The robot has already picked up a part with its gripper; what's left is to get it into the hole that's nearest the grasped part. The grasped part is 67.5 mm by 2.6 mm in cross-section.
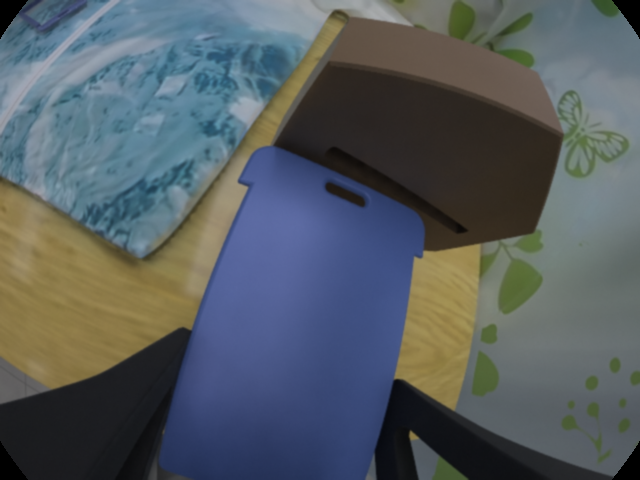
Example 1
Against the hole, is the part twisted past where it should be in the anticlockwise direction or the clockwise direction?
anticlockwise
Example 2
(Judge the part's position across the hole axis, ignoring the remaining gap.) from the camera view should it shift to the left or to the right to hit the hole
to the right
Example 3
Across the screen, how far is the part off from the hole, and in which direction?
22.6 mm to the left
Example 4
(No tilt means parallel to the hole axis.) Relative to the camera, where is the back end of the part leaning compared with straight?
Toward the camera
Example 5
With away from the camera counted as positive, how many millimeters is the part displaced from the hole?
-8.1 mm
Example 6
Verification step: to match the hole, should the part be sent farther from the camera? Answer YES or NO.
YES
